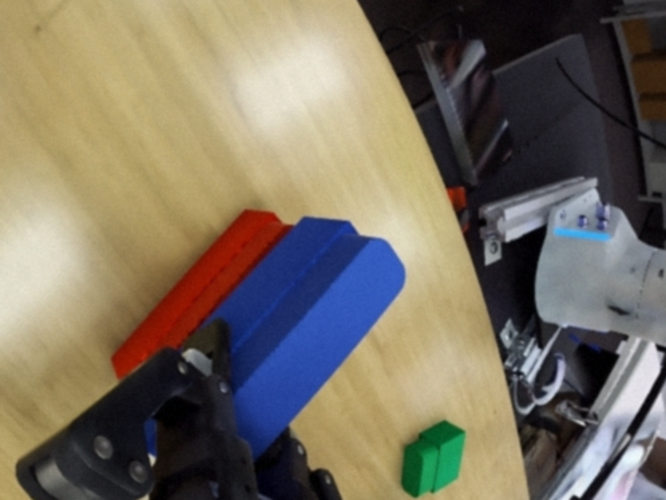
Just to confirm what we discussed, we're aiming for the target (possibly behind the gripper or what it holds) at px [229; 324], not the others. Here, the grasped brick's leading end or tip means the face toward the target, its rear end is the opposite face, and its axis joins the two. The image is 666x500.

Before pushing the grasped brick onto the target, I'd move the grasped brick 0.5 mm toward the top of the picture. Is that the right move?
Not yet. That move goes the wrong way. Shift the grasped brick 0.5 mm toward the bottom of the picture. Then guide it straight on.

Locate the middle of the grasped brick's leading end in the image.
(237, 330)

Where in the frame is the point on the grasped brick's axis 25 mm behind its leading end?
(259, 346)

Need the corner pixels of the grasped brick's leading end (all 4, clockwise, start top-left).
(304, 215), (338, 258), (172, 440), (125, 406)

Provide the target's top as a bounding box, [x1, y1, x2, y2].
[128, 217, 322, 429]

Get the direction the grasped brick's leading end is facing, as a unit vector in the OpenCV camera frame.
[-0.42, -0.15, 0.89]

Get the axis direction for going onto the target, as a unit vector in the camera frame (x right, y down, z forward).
[-0.44, -0.17, 0.88]

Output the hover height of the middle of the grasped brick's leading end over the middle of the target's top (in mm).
10.9

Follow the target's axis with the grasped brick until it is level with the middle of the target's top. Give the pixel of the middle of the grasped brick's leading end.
(229, 323)

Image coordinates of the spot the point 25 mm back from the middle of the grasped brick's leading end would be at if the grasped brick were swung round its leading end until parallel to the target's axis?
(260, 346)
